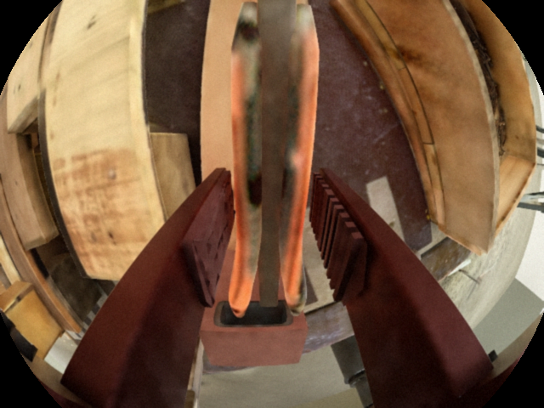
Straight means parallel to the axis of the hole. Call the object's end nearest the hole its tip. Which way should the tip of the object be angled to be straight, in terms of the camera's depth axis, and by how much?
Toward the camera, 14°
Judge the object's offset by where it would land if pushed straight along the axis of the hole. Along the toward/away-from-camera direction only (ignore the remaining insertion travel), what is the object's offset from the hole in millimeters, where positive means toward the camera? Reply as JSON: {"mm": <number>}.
{"mm": 3.0}
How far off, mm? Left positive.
-8.3 mm
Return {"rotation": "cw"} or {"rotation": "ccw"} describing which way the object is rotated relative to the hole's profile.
{"rotation": "cw"}
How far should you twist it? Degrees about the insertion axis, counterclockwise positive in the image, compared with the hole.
+2
